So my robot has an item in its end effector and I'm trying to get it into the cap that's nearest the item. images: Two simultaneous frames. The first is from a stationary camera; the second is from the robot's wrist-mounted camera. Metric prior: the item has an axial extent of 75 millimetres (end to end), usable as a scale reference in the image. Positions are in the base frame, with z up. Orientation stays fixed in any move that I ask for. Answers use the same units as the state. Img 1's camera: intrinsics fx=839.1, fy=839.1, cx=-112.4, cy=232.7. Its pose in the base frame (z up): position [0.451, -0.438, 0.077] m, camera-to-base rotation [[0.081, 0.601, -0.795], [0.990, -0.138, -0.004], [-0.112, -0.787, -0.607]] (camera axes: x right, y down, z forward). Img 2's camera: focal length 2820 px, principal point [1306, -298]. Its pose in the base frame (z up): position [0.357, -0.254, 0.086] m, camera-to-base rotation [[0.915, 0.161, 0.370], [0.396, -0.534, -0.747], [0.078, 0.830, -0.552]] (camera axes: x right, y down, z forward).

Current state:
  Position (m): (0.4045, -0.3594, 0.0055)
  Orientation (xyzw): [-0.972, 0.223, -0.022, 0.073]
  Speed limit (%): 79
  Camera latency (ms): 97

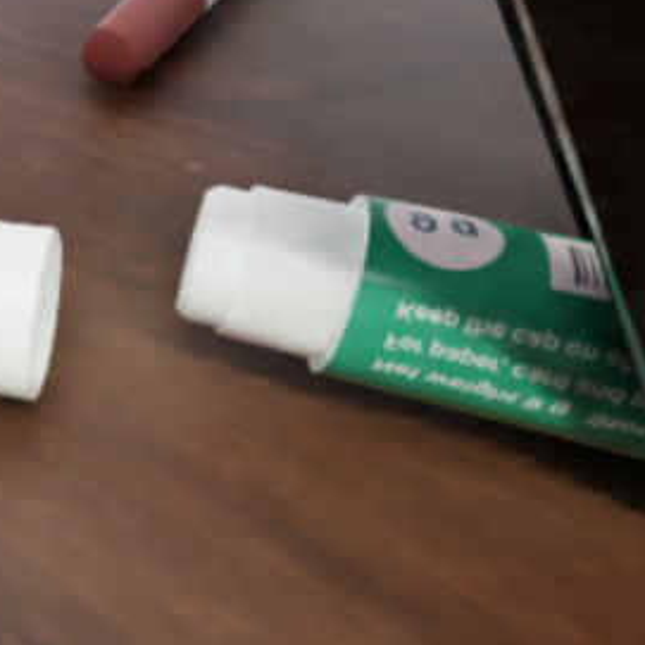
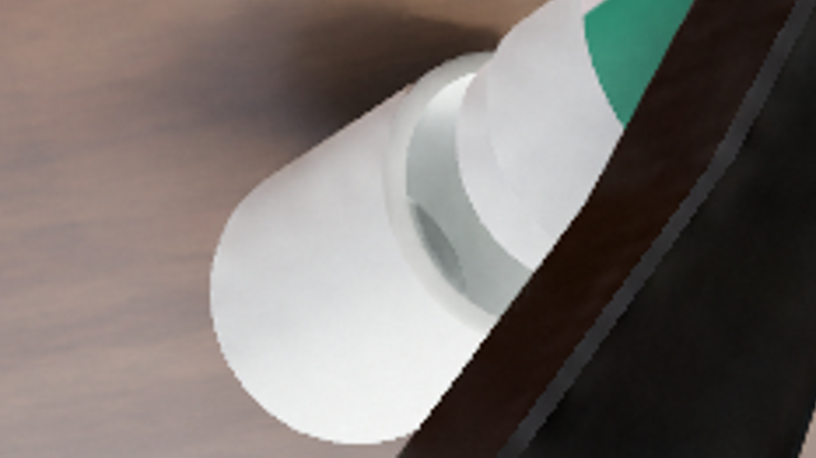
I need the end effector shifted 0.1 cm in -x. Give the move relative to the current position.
(-0.0010, 0.0000, 0.0000)
